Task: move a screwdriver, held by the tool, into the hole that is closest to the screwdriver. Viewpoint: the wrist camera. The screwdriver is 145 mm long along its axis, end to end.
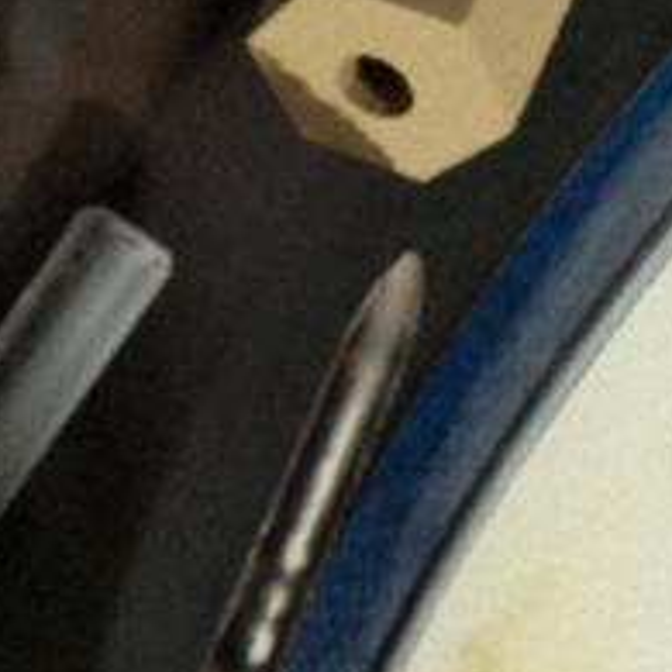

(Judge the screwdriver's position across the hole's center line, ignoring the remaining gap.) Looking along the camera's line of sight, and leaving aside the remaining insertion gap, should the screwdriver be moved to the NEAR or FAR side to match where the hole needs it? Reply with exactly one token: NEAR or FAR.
NEAR

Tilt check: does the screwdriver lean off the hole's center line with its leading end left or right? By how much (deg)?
1 deg left
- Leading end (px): (413, 258)
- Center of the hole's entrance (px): (373, 87)
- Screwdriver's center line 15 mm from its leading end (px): (326, 460)
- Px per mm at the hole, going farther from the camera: 10.8
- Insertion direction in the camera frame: [0.42, -0.83, 0.38]
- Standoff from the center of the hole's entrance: 4 mm
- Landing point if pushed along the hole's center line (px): (435, 210)
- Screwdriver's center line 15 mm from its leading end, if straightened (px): (322, 458)
